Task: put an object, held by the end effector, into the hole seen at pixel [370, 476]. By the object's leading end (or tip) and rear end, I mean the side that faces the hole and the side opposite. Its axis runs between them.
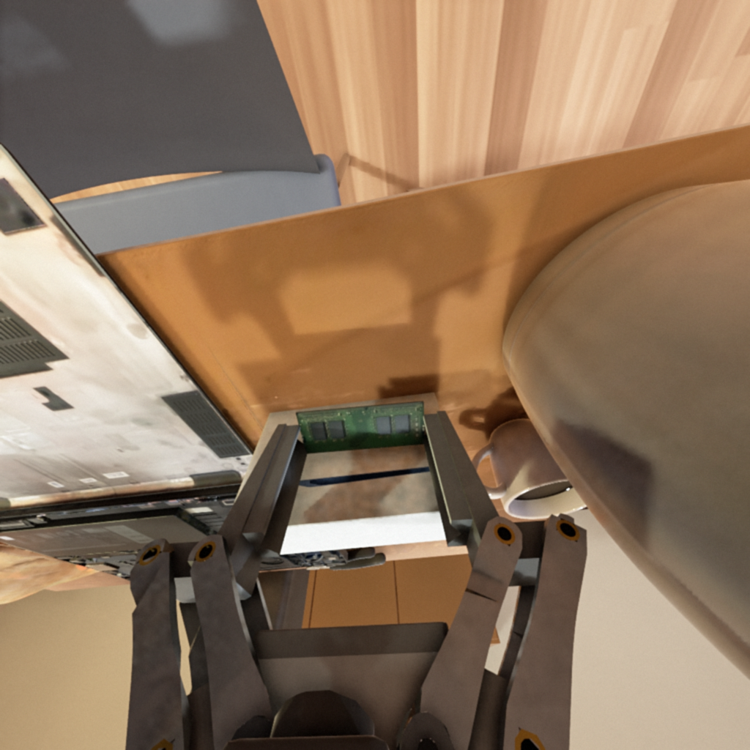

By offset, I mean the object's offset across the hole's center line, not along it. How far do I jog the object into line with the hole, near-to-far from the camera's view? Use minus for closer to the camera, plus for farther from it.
-11.9 mm
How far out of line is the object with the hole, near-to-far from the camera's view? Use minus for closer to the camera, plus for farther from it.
+11.9 mm
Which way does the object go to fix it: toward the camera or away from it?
Toward the camera, 11.9 mm.
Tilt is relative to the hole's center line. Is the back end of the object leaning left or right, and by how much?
Right, 7°
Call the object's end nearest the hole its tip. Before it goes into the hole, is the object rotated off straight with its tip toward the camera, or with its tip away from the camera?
It's rotated with its tip toward the camera.
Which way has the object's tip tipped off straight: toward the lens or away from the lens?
Toward the lens, by 16°.
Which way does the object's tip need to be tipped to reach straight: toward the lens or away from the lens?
Away from the lens, by 16°.
